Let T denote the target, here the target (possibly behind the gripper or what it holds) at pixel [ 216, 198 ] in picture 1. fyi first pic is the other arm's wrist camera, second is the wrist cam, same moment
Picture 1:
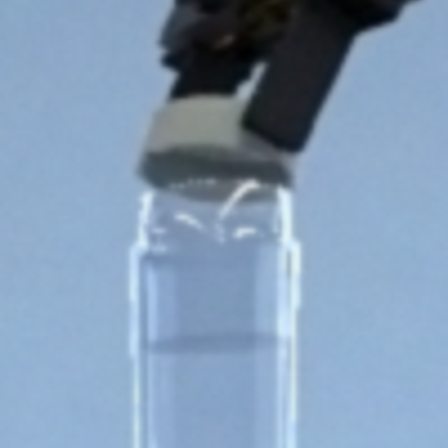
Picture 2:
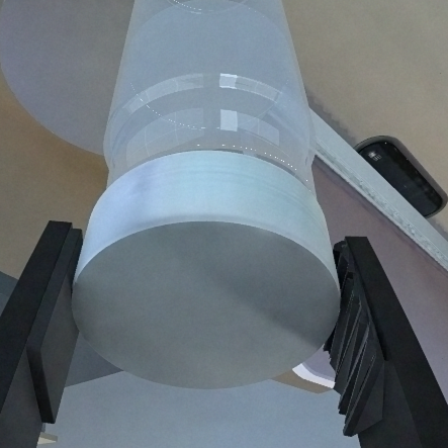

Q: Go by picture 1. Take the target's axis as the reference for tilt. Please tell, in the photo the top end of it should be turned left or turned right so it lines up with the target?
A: left
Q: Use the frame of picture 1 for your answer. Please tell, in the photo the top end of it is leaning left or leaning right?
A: right
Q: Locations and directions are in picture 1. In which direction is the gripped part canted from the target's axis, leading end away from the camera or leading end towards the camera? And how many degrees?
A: Towards, 9 deg
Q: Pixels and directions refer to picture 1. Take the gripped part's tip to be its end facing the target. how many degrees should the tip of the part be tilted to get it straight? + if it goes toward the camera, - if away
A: -9°
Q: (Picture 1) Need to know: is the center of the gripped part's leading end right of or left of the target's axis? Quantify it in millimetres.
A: Left, 0.4 mm
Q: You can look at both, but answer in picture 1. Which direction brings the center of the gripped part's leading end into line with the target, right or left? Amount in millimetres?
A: Right, 0.4 mm
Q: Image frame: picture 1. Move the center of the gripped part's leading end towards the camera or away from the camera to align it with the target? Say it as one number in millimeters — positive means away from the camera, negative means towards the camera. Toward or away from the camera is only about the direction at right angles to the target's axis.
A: -1.2
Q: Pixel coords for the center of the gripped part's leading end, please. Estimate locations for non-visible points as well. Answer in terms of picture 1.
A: (215, 176)
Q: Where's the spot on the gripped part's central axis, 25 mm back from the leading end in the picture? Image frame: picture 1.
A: (226, 131)
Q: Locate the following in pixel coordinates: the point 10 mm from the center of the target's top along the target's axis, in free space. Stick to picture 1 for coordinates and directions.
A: (216, 178)
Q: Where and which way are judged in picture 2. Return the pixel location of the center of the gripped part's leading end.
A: (207, 249)
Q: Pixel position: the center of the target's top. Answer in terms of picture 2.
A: (210, 218)
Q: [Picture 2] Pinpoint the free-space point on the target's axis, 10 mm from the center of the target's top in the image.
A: (211, 246)
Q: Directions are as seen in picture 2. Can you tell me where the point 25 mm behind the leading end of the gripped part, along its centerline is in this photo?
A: (206, 317)
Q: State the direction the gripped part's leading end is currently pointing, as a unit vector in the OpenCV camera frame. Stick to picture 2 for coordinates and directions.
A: [0.04, -0.52, 0.86]
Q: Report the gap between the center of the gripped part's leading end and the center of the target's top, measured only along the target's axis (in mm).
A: 11.5 mm
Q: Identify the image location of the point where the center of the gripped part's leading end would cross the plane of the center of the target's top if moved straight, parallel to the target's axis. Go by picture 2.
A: (206, 217)
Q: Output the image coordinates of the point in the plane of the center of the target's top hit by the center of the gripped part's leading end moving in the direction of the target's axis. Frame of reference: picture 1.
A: (215, 198)
